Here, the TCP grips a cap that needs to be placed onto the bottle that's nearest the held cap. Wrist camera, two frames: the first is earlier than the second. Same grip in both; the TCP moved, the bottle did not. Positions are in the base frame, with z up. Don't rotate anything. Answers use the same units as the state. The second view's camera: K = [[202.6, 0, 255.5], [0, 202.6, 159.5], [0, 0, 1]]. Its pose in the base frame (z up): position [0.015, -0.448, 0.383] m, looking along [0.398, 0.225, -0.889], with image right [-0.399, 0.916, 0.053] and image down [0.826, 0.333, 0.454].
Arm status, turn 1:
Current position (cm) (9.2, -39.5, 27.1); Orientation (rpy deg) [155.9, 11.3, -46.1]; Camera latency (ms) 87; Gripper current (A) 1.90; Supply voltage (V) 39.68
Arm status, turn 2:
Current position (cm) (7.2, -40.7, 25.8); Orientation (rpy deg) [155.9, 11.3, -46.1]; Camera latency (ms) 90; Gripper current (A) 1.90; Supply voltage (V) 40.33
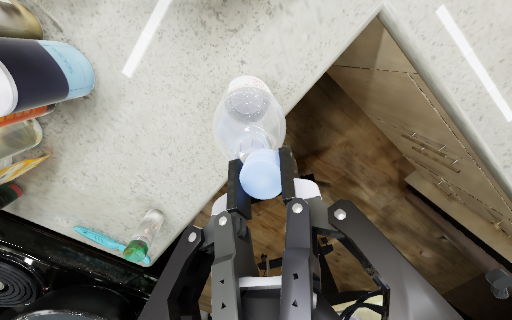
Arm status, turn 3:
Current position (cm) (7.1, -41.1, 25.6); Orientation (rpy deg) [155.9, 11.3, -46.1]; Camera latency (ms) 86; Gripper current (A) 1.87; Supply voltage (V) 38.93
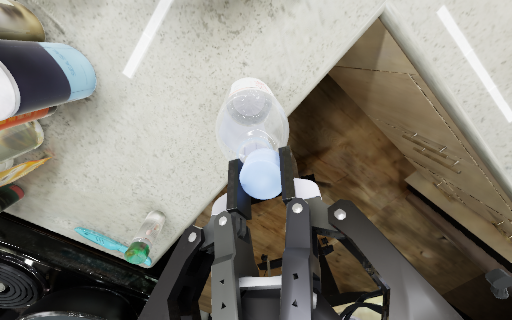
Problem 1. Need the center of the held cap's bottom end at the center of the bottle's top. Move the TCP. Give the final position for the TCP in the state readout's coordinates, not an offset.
(7.4, -41.6, 25.0)
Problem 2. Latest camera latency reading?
86 ms
